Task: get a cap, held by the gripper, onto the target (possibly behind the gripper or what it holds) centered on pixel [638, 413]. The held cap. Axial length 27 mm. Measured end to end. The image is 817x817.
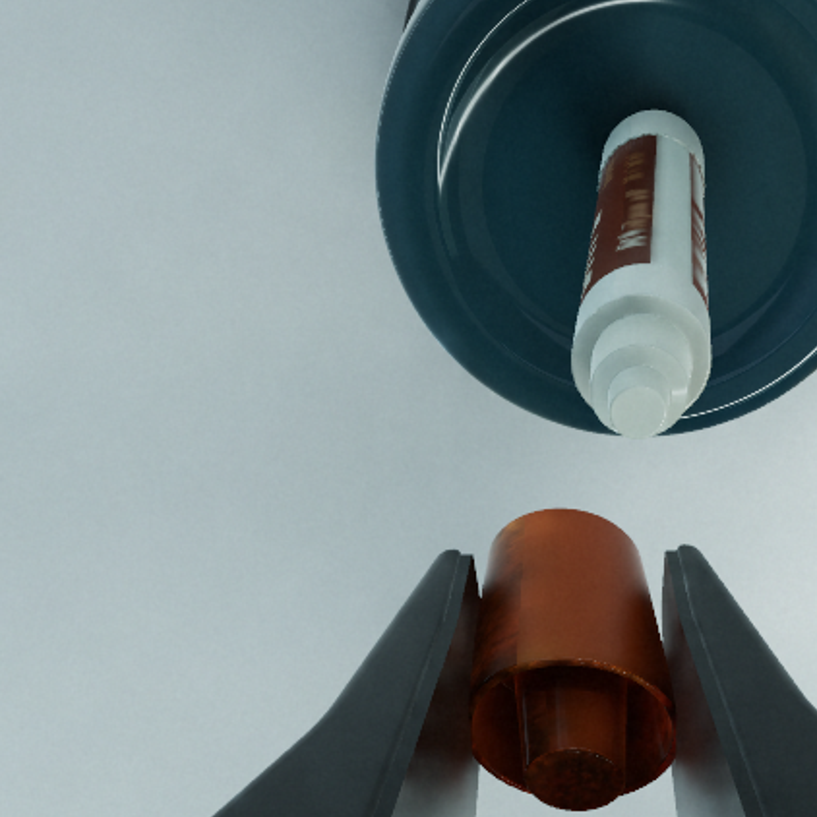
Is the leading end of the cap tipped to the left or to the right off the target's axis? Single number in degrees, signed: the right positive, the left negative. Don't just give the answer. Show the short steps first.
Leading end at (565, 565)
20 mm back along its center line: (559, 723)
If it were straight, that would be at (562, 683)
The difference has a component of 4.6 px to the left
At about 11.8 px/mm, that's 4.6 / 11.8 = 0.4 mm
Its tail end leans asin(0.4 / 20) = 1° that way, so its leading end points to the right
So: +1
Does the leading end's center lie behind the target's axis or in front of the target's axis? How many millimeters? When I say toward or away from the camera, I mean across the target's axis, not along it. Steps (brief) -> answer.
Leading end at (565, 565), target at (638, 413)
Gap along the axis ≈ 31.2 mm
Pushed straight on, it lands at (570, 429)
Its miss has a component of 14.1 px away from the viewer
Scale that way ≈ 8.21 px/mm
Offset = 14.1 / 8.21 = 1.7 mm
So: Behind, 1.7 mm
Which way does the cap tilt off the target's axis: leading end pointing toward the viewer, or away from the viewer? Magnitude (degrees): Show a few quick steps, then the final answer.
If it were straight, the cap would be seen about 30° from end-on
It's seen about 43° from end-on
Its tail end leans 43 - 30 = 13° away from the viewer, so its leading end points toward the viewer
So: Toward, 13°
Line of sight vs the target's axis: 24°
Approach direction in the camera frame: [-0.01, -0.55, 0.84]
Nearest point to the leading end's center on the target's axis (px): (647, 547)
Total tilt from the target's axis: 13°
